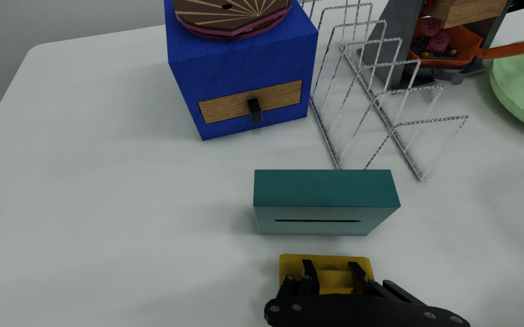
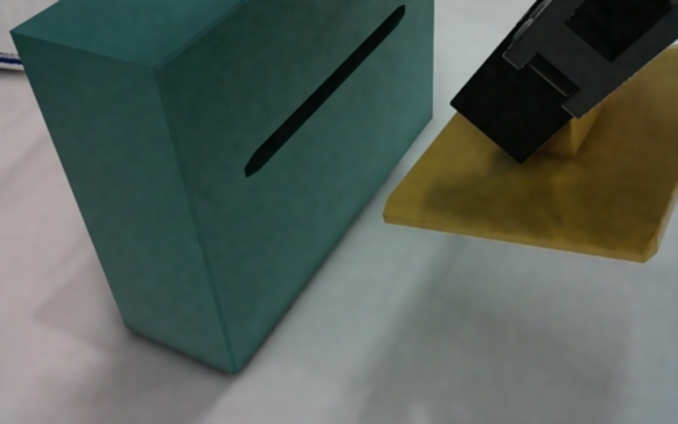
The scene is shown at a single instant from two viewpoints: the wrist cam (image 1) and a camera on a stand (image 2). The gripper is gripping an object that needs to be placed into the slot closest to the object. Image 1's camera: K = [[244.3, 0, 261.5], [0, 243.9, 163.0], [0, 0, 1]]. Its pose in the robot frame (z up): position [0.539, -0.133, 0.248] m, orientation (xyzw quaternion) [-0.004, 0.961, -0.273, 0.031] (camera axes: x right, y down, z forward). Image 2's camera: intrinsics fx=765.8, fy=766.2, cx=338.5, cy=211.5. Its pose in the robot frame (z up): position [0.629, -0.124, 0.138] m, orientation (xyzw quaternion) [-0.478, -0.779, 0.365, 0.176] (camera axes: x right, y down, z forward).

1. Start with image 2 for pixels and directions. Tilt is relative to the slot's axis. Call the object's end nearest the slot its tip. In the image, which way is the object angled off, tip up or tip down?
Tip down
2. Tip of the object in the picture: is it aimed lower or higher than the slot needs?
lower
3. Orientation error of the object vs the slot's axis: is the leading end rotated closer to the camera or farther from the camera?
Farther
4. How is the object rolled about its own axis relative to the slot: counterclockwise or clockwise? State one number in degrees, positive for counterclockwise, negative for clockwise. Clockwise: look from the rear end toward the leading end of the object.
-1.1
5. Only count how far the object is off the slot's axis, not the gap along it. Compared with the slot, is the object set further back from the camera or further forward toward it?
Further back
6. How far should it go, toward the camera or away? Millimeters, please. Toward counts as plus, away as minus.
+6.5 mm
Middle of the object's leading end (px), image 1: [323, 256]
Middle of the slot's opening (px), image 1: [316, 220]
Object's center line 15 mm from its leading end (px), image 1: [326, 275]
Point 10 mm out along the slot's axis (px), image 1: [318, 232]
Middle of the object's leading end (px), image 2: [455, 120]
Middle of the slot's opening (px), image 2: [335, 80]
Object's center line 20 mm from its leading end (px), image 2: [547, 127]
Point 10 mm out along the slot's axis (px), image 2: [376, 89]
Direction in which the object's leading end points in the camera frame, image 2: [-0.83, -0.13, 0.54]
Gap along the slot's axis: 27.0 mm
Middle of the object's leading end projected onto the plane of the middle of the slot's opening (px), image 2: [345, 94]
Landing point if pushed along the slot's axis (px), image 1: [320, 223]
